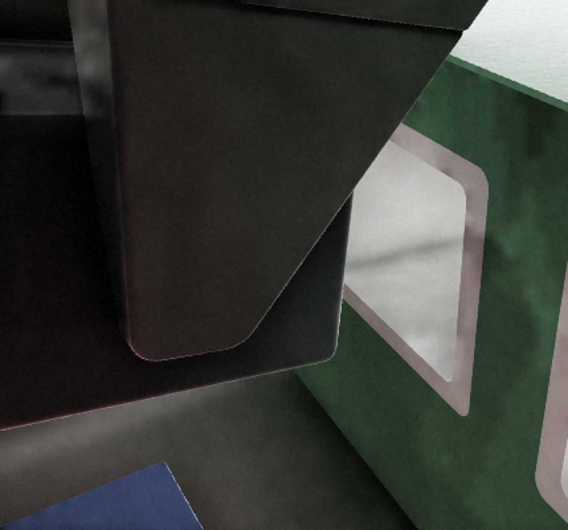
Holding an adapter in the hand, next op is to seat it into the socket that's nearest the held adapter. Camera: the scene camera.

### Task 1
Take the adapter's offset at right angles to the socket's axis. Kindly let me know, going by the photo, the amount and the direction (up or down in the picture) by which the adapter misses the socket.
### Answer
Up, 9.2 mm
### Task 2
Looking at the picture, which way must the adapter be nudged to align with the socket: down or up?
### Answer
Down
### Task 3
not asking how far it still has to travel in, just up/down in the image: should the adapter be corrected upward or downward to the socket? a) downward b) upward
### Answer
a
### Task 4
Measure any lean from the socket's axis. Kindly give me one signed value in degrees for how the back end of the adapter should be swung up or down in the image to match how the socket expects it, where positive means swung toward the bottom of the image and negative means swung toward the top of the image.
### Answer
+6°
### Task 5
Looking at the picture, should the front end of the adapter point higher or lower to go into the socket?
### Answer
higher
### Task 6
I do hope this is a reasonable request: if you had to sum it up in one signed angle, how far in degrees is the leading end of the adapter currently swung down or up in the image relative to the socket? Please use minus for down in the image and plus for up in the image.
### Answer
-6°
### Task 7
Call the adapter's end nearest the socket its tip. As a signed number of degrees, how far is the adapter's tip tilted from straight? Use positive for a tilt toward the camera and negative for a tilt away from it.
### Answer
-5°
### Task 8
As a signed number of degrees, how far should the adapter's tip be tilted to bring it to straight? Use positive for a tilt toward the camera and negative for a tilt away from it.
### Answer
+5°
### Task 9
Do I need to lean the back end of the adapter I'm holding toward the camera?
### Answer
No.
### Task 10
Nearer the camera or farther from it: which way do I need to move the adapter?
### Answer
Farther from it.
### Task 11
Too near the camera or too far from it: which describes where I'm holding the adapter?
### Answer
Too near the camera.
